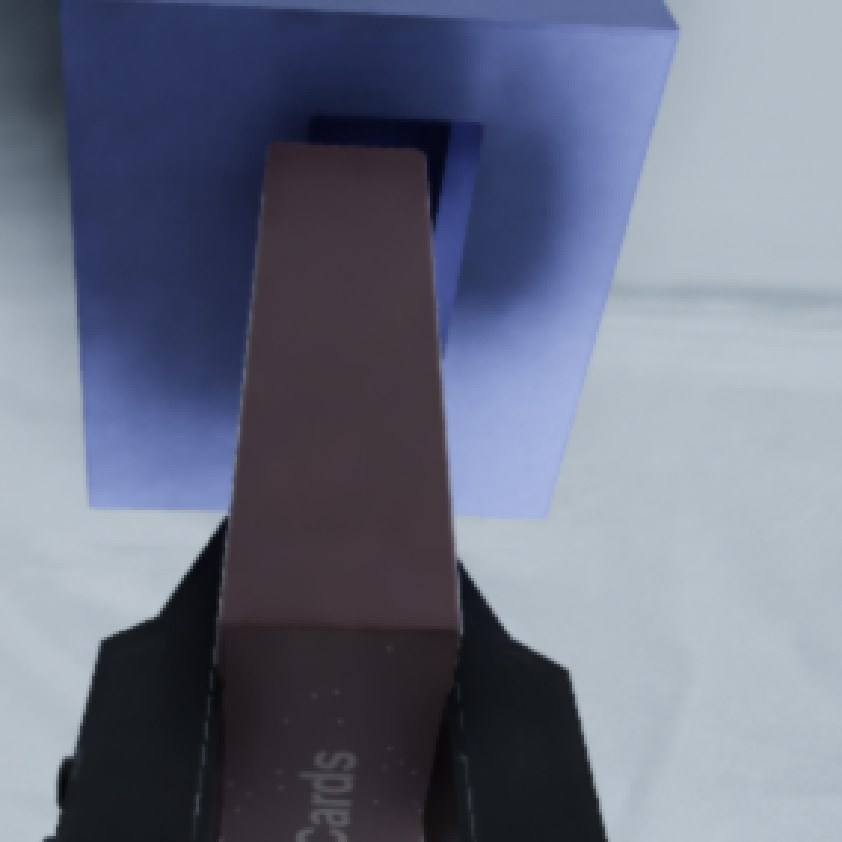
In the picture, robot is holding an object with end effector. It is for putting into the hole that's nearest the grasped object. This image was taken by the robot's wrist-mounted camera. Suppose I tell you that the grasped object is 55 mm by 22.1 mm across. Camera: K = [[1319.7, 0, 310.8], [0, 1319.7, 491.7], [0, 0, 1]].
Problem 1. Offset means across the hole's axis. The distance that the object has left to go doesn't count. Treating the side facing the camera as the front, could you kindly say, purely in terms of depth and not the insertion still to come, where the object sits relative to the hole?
In front of it
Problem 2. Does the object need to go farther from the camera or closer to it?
Farther from the camera, by 4 mm.
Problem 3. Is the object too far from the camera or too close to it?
Too close to the camera, by 4 mm.
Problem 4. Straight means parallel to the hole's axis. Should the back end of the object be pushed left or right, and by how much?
Right, 4°
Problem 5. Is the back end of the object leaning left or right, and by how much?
Left, 4°
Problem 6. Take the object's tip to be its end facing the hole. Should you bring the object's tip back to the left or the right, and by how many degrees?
The left, 4°
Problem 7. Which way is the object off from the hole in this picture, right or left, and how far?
Left, 7 mm
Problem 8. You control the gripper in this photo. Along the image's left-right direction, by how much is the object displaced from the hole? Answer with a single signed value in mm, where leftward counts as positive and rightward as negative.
+7 mm
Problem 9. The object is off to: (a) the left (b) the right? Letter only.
a
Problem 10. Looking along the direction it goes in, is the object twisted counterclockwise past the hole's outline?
Yes.
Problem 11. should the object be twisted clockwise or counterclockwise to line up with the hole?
clockwise
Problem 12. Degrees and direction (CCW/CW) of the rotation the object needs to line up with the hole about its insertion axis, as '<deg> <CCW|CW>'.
2 CW
